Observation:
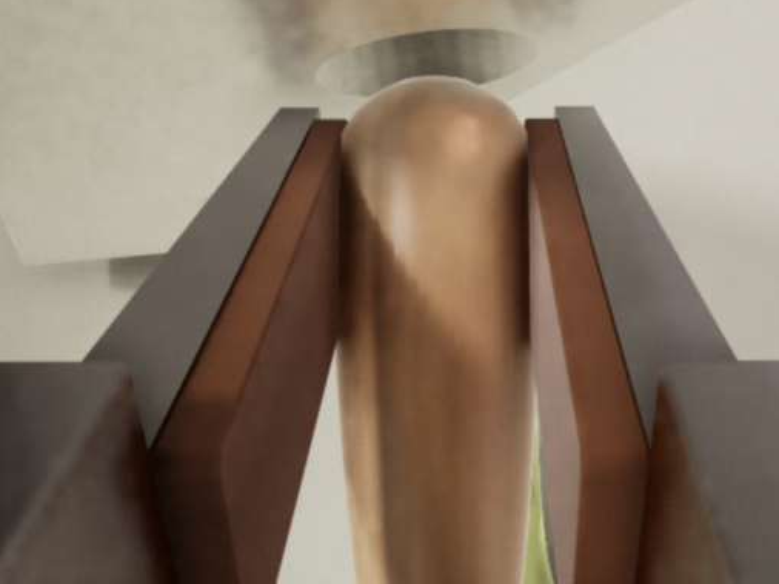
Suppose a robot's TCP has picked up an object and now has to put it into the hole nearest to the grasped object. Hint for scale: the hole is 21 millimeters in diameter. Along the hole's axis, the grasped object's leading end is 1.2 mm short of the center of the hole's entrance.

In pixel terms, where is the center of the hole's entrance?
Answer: (428, 67)
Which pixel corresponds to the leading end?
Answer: (435, 79)
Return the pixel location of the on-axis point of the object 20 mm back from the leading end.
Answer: (435, 291)
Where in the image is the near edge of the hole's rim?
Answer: (423, 31)
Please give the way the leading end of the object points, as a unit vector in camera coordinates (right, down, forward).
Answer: [0.00, -1.00, 0.08]
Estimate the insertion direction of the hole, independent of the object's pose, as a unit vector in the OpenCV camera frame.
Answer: [-0.13, -0.99, 0.10]
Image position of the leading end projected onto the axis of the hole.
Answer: (429, 79)
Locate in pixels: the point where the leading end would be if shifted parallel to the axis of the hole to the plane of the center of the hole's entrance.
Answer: (434, 67)
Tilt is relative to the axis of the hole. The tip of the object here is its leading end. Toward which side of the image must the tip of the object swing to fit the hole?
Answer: Left
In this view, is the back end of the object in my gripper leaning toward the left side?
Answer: Yes
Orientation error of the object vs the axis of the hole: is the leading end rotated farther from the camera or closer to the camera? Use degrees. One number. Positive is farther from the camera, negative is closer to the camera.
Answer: -0.9
